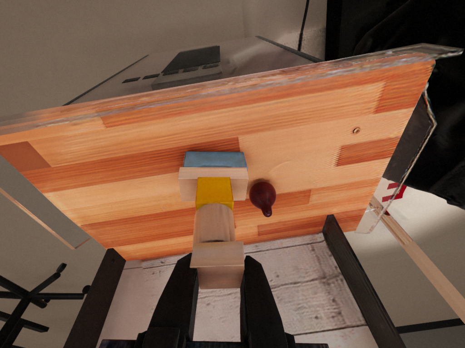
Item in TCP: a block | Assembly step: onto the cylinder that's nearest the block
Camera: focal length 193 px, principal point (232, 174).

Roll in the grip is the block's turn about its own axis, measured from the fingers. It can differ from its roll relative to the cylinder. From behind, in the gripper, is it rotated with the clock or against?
against
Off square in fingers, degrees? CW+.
-9°
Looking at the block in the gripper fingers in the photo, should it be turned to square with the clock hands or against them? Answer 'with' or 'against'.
with
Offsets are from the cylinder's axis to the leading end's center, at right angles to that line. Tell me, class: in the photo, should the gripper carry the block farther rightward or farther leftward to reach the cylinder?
It should carry it farther leftward.
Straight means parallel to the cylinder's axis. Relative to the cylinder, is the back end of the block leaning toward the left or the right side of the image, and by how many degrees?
Toward the left side, 5 degrees
